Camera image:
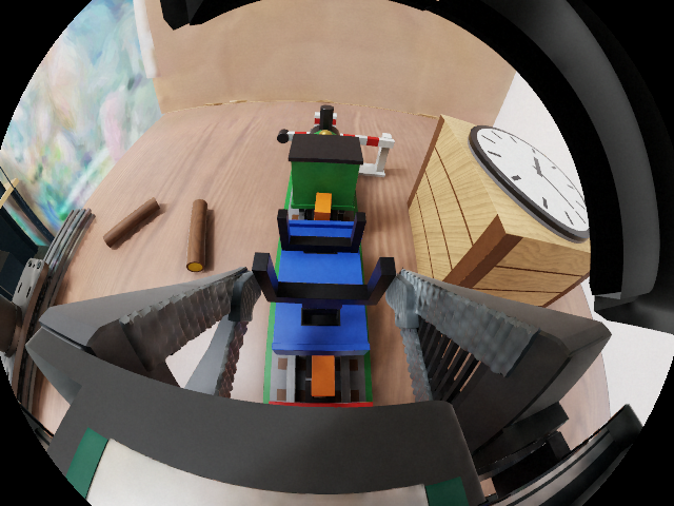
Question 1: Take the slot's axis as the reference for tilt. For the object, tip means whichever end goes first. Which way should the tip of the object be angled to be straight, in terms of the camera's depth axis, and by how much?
Toward the camera, 3°

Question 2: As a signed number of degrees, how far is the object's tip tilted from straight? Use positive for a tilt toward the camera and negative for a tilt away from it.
-3°

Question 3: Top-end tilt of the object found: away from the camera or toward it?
The top end is tilted 3° toward the camera.
